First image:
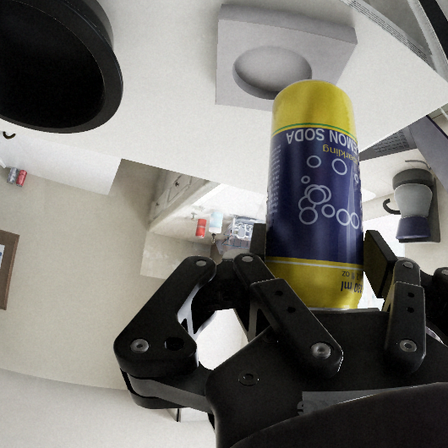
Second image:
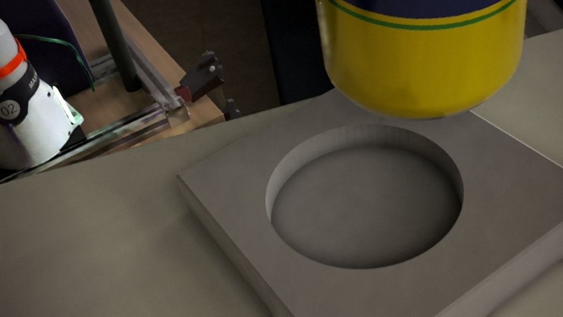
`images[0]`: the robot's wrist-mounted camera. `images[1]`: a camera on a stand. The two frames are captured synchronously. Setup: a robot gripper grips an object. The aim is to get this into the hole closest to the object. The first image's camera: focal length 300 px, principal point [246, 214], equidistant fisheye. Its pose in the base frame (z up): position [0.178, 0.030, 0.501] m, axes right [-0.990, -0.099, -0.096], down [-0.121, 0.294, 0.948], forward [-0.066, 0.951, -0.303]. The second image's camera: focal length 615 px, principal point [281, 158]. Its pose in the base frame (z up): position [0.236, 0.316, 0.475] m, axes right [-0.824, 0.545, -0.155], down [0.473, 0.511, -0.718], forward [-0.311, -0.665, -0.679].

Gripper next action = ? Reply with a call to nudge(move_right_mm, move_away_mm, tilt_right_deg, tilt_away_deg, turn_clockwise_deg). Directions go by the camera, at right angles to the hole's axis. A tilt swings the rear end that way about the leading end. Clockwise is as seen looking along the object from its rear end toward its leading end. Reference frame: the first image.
nudge(-31.2, -0.2, -1, 1, 0)
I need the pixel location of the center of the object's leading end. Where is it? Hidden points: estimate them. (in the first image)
[312, 102]
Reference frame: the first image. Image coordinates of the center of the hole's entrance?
[272, 75]
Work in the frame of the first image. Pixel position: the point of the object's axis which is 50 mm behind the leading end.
[314, 160]
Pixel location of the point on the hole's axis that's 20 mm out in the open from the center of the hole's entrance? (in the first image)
[270, 93]
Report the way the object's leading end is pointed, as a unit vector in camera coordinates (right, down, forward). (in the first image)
[0.09, -0.94, 0.33]
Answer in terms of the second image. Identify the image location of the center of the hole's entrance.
[361, 188]
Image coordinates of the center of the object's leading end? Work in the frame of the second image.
[419, 71]
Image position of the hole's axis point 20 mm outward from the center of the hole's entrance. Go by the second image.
[357, 142]
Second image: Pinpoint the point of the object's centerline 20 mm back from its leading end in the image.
[418, 14]
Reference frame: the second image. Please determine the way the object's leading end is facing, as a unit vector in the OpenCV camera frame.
[0.16, 0.73, 0.66]
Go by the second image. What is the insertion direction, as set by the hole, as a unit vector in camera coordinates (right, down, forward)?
[0.16, 0.72, 0.68]
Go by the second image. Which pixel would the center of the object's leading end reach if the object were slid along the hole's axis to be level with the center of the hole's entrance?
[419, 135]
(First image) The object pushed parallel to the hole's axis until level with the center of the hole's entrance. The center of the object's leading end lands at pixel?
[311, 76]
